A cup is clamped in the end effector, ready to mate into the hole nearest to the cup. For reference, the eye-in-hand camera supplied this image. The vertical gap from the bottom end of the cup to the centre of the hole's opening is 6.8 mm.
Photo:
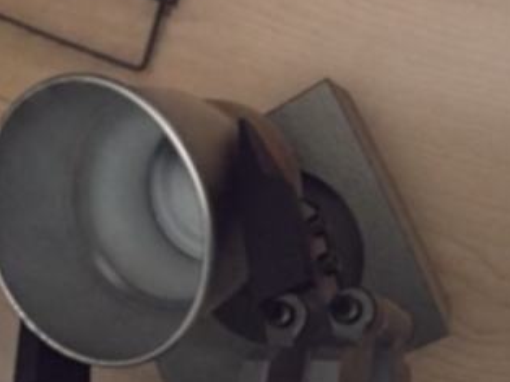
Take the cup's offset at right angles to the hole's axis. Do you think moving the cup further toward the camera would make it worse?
No
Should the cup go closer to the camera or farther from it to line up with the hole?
Closer
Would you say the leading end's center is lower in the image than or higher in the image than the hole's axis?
Higher
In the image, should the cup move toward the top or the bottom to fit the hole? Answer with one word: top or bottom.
bottom
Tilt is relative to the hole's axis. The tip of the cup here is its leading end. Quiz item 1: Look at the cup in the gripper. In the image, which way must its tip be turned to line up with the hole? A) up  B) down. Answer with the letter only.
B
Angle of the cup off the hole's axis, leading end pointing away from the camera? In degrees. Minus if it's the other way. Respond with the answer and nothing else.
0
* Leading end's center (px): (217, 186)
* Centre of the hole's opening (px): (271, 258)
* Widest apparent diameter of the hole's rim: 181 px
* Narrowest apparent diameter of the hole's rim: 173 px
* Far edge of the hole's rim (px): (191, 269)
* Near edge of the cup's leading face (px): (299, 166)
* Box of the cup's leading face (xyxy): [144, 99, 302, 269]
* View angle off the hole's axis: 23°
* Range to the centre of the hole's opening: 19.8 cm
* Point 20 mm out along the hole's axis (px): (250, 266)
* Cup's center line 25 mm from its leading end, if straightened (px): (184, 187)
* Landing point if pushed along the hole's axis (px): (225, 186)
